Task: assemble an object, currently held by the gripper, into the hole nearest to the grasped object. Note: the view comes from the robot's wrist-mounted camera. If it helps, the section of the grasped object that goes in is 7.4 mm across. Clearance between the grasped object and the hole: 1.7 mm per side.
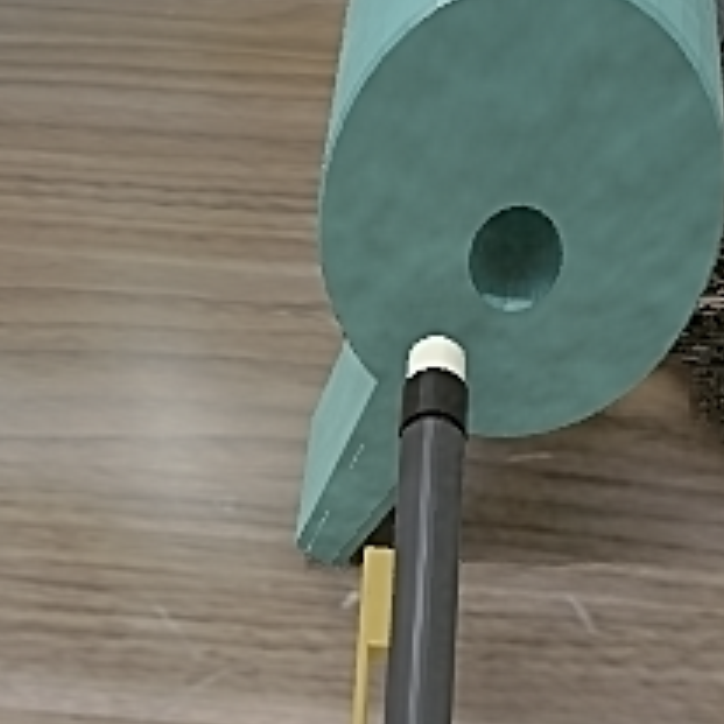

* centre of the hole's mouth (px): (515, 261)
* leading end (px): (437, 355)
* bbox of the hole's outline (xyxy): [468, 206, 562, 310]
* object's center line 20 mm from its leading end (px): (428, 522)
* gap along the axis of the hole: 15.8 mm
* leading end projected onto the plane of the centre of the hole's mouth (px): (445, 256)
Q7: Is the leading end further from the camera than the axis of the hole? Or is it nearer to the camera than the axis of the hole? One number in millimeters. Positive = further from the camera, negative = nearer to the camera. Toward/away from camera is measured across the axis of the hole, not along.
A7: -0.3
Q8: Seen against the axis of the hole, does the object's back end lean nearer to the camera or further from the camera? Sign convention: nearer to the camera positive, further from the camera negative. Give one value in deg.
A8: -9.4
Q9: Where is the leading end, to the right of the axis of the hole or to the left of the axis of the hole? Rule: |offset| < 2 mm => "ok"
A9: left
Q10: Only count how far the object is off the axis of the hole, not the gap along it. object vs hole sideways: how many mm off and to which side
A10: 8.2 mm, left
